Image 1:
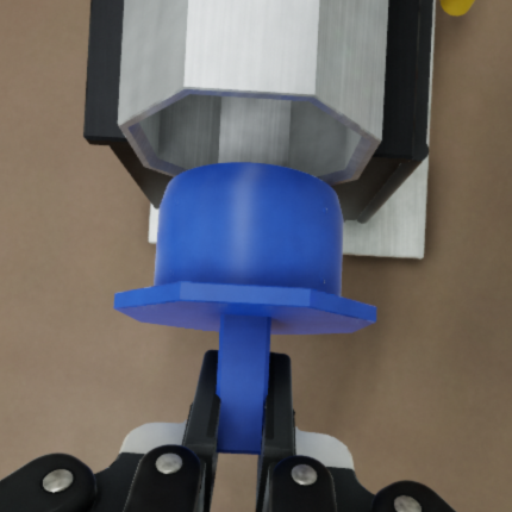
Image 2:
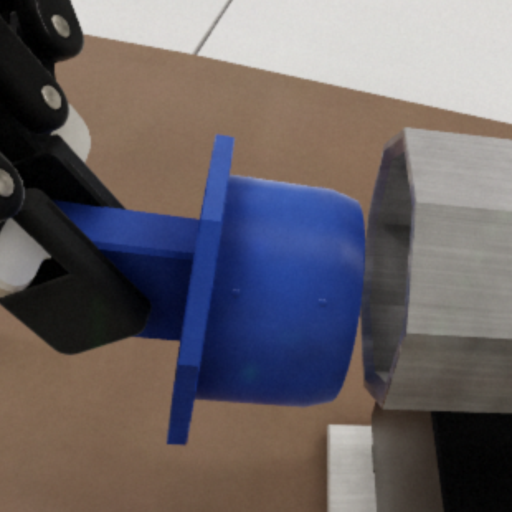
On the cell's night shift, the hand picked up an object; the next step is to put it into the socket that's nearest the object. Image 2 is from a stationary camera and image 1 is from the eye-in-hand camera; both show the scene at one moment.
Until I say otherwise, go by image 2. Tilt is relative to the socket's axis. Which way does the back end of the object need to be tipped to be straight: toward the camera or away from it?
The back end needs to be tipped away from the camera.
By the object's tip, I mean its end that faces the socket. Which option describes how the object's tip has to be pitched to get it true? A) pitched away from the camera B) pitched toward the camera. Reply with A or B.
B
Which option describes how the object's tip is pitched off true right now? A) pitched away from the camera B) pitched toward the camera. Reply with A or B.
A
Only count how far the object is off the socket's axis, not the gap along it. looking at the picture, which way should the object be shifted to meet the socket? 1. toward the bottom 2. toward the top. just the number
2
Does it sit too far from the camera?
Yes.
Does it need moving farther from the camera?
No.
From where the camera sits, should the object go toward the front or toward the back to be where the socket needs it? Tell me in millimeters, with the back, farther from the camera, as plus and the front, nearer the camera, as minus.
-7.7 mm
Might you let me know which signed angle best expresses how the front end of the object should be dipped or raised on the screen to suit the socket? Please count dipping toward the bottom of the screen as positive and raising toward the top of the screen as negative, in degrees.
-3°
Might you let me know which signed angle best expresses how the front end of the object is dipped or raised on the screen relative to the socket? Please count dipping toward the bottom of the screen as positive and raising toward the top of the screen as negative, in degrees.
+3°
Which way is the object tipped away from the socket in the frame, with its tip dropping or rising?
dropping
